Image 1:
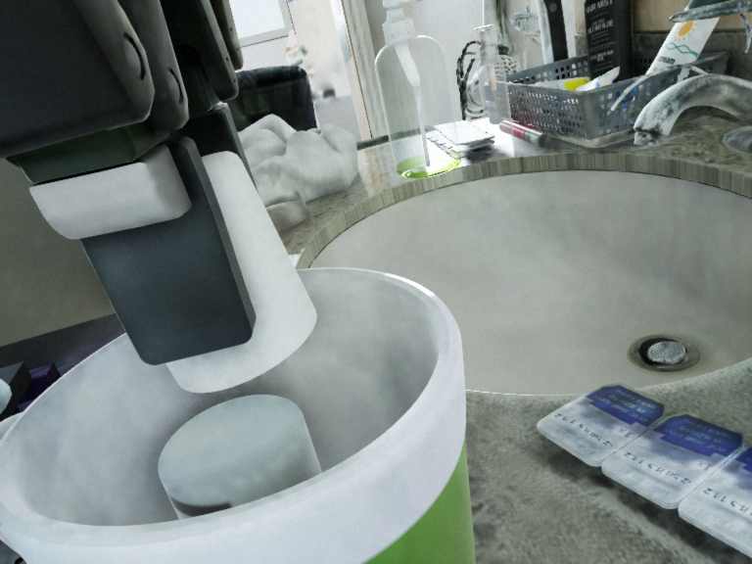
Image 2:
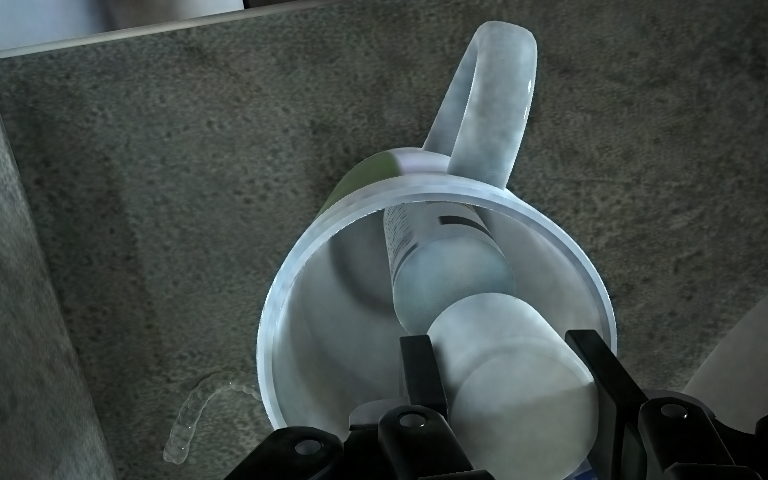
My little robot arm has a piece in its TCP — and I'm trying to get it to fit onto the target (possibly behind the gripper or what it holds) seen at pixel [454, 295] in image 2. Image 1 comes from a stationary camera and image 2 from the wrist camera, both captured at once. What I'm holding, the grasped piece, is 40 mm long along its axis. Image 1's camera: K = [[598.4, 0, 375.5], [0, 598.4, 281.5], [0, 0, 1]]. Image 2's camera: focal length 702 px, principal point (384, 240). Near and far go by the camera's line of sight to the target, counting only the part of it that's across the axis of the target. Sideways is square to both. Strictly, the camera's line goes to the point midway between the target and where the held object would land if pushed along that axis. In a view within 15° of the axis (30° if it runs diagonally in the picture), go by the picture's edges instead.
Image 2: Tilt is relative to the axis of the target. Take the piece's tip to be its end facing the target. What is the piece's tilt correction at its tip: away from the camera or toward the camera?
The tip needs 8° toward the camera.

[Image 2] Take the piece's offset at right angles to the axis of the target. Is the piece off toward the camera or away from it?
away

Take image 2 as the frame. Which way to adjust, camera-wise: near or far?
Near.

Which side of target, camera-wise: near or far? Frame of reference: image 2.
Far.

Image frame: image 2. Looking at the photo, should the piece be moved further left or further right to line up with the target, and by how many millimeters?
Further left, 2.6 mm
